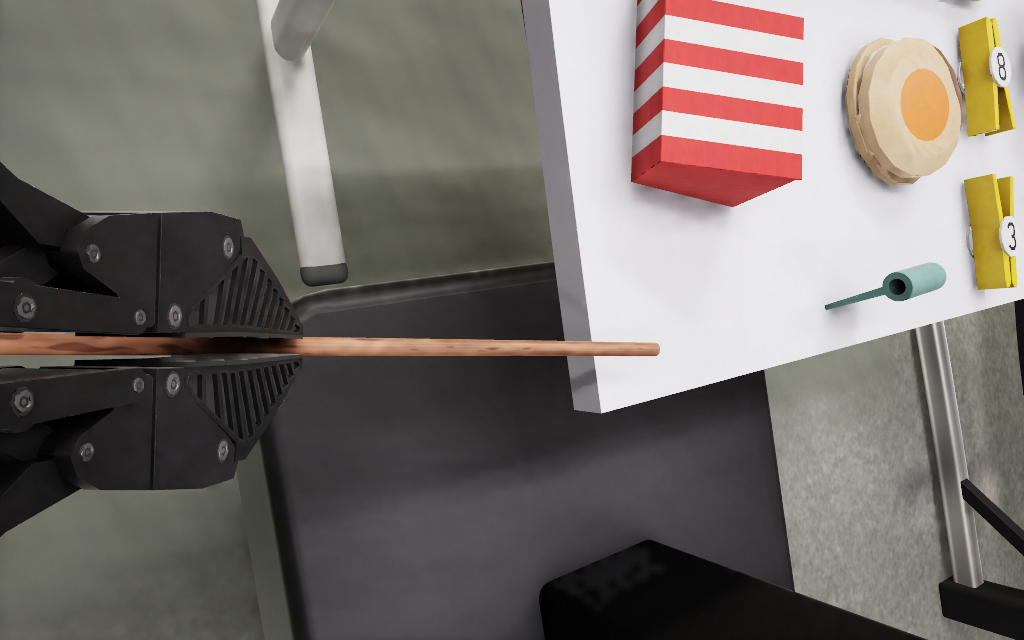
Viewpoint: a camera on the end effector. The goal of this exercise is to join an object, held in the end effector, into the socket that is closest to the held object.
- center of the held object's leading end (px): [657, 349]
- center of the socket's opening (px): [897, 286]
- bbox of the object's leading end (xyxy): [654, 342, 661, 356]
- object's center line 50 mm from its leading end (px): [530, 348]
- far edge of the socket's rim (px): [889, 289]
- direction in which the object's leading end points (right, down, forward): [0.96, 0.02, 0.27]
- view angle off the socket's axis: 29 deg
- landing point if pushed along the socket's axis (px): [885, 281]
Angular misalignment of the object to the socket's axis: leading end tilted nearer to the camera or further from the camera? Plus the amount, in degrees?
nearer, 12 deg
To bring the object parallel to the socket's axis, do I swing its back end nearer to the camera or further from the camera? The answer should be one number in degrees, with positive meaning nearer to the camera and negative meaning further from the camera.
12
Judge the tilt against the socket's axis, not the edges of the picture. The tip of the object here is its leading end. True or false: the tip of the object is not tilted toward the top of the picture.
True
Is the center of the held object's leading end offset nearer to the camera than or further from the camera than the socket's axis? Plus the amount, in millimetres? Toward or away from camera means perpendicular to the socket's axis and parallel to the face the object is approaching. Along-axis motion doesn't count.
further, 4 mm
